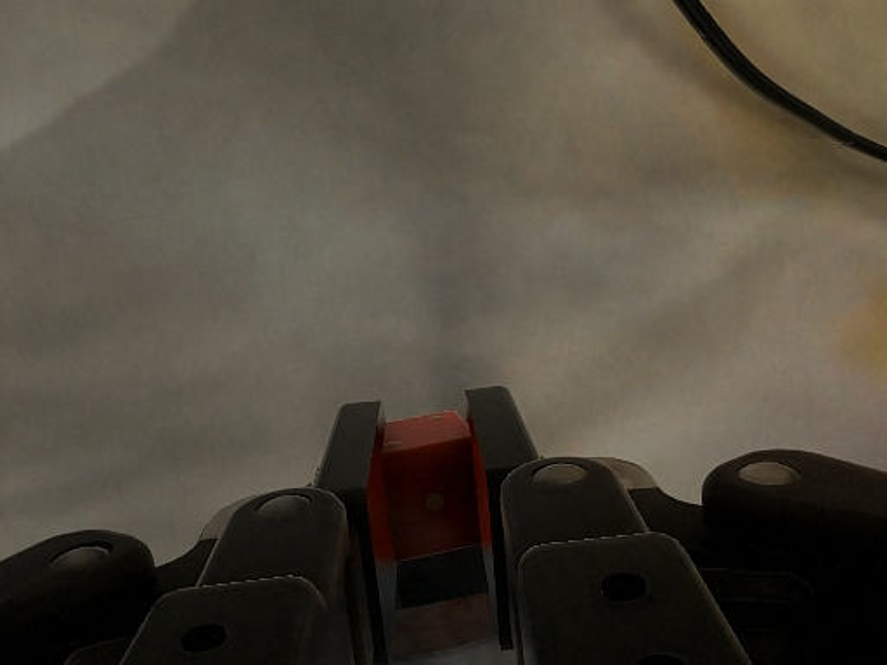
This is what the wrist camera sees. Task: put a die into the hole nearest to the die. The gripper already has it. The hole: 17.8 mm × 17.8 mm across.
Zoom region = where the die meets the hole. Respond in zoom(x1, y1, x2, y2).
zoom(320, 370, 600, 650)
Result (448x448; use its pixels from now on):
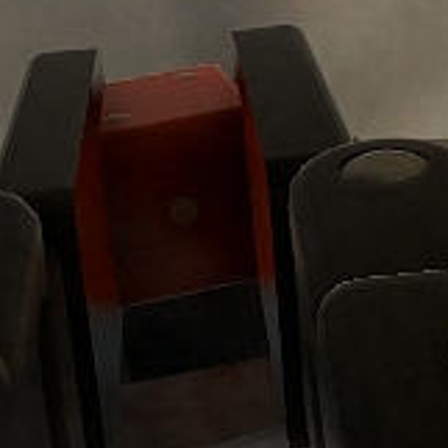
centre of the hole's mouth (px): (193, 322)
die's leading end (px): (176, 261)
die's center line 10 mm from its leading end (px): (162, 160)
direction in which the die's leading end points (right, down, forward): [0.12, 0.97, 0.19]
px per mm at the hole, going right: 10.7
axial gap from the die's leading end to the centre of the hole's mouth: 6.4 mm
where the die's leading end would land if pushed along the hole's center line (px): (191, 323)
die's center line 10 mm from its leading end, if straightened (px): (151, 162)

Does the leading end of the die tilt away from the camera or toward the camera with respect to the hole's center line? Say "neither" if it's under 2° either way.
neither

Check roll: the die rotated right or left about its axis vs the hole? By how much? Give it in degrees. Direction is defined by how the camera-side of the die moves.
15.0° right

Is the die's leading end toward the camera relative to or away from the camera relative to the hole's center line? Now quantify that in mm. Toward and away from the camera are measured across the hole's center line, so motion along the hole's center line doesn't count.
0.1 mm toward

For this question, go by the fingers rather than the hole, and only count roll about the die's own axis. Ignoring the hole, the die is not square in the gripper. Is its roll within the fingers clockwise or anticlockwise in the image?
Anticlockwise

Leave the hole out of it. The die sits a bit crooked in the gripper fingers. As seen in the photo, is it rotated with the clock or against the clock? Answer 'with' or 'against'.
against

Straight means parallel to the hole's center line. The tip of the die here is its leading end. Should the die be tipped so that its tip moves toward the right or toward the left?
Its tip should move toward the right.

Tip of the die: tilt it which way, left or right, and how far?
5.9° to the right

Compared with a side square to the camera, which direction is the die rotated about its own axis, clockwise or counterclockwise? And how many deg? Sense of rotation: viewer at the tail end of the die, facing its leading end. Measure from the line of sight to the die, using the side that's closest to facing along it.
9.3° counterclockwise
